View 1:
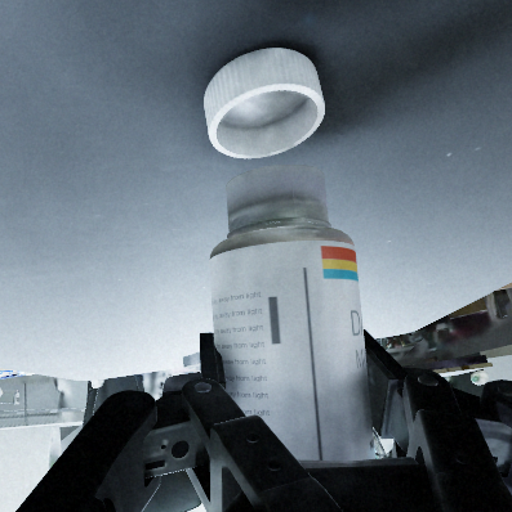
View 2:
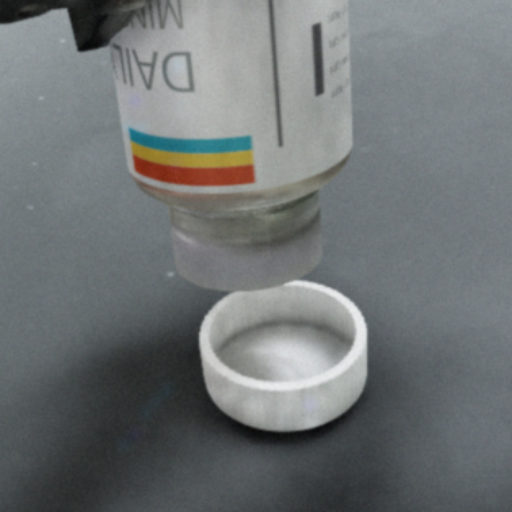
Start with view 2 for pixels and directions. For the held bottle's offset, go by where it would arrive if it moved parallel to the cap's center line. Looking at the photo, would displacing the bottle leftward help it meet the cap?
No
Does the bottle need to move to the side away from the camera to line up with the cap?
No
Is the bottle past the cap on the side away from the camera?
Yes
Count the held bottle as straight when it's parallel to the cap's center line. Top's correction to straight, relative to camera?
10.2° toward the camera.
